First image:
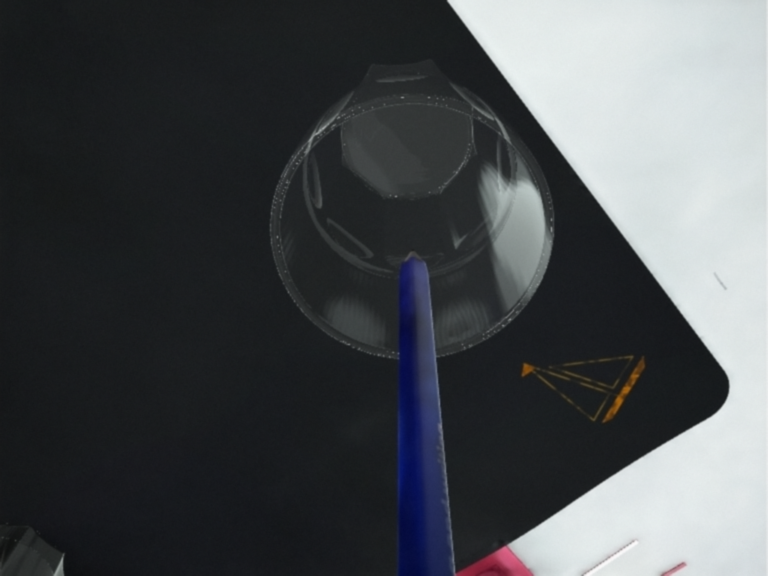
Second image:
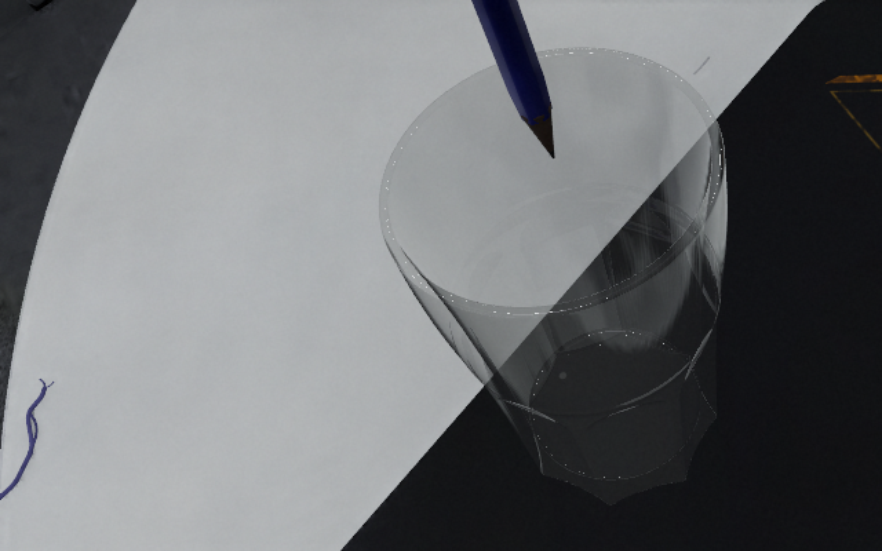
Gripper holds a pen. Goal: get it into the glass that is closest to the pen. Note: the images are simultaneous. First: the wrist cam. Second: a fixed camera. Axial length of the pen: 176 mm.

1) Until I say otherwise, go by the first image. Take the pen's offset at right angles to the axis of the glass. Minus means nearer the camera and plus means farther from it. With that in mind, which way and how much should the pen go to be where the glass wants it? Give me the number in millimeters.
-2.9 mm
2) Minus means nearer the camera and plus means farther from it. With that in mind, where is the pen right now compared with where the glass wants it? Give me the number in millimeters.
+2.9 mm
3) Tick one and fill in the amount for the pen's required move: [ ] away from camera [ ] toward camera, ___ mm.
Toward camera, 2.9 mm
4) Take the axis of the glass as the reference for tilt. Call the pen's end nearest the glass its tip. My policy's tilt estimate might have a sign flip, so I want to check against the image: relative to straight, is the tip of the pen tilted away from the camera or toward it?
The tip is tilted away from the camera.
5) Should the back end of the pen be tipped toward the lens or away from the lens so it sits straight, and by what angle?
Away from the lens, 3°
